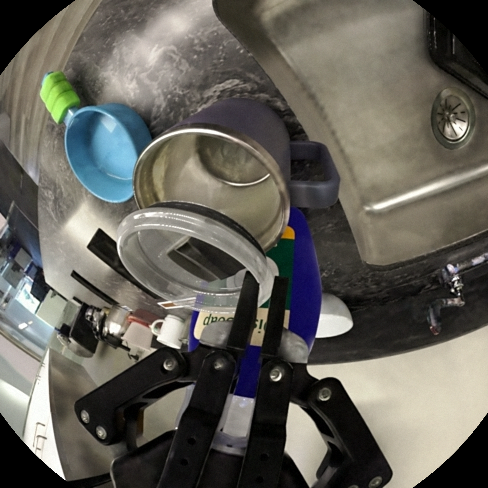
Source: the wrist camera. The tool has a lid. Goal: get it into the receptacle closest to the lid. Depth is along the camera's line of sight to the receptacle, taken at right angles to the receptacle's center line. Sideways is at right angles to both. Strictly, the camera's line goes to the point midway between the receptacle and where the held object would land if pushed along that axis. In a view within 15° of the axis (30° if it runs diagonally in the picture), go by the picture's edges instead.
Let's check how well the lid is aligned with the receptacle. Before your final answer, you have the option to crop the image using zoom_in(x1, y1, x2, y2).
zoom_in(60, 40, 330, 310)
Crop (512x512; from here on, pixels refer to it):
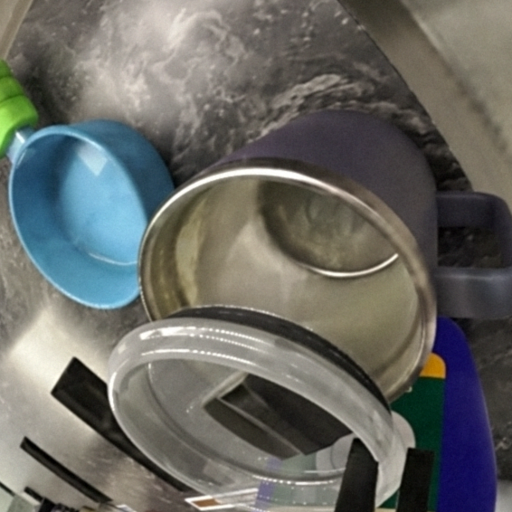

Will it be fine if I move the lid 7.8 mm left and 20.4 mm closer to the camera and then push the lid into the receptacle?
Yes. It's already straight, so go ahead.

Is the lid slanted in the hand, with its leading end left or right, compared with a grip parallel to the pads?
Left
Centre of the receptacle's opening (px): (270, 323)
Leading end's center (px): (261, 405)
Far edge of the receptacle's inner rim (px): (238, 400)
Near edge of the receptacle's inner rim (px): (331, 197)
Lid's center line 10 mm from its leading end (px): (250, 432)
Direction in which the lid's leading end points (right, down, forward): [0.18, -0.75, 0.64]
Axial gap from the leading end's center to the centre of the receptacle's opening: 12.3 mm
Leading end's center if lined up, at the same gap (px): (254, 353)
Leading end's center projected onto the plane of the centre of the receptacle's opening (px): (274, 376)
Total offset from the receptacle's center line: 21.8 mm
